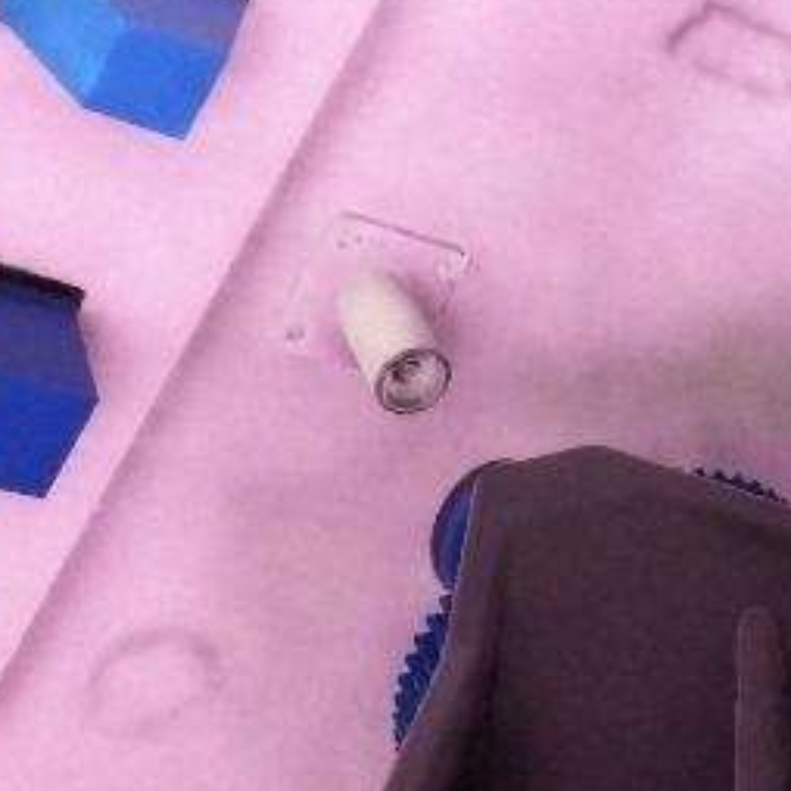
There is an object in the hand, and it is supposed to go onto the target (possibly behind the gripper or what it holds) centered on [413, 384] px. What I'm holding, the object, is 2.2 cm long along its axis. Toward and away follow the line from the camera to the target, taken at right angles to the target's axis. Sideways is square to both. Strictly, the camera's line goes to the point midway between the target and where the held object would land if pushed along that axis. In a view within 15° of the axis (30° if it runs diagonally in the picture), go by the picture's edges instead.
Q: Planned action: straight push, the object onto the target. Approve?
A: Not yet. Tilt the object's tail end 20° to the left and 9° away from the viewer, pivoting on its leading end. Then push it straight on.
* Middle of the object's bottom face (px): (488, 528)
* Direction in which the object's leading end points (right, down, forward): [-0.57, -0.12, 0.81]
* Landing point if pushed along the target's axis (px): (414, 386)
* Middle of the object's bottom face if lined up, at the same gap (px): (487, 525)
